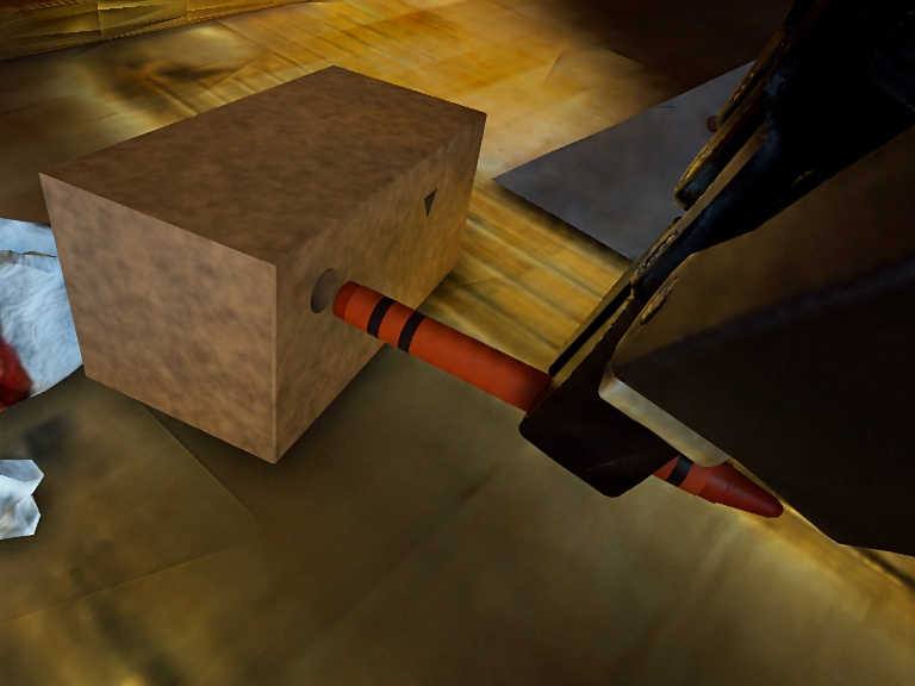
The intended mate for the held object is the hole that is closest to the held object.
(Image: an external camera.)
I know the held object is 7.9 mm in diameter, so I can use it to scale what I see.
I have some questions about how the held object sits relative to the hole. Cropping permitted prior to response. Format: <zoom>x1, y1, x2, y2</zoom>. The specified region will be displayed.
<zoom>250, 160, 500, 410</zoom>
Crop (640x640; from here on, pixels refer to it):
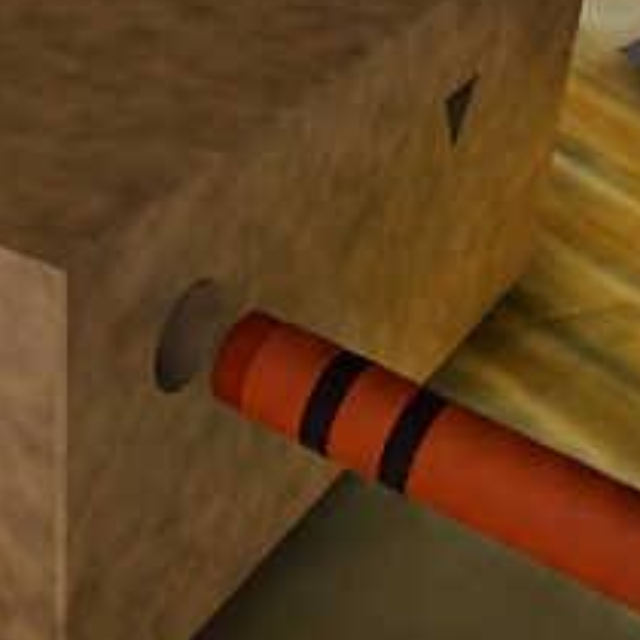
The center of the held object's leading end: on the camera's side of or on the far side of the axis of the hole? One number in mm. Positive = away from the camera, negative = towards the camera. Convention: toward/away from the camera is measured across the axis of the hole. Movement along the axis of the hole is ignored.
-0.3
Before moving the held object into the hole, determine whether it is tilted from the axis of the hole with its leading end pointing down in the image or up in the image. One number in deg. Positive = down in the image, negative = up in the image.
-4
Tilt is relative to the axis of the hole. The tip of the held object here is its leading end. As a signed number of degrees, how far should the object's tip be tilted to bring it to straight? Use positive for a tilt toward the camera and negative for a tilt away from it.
-2°
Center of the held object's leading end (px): [235, 353]
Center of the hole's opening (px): [189, 335]
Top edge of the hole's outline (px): [212, 277]
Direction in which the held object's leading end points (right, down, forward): [-0.89, -0.43, 0.18]
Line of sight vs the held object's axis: 69°
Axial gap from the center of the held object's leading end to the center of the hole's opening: 4.1 mm
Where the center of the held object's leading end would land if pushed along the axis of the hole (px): [187, 334]
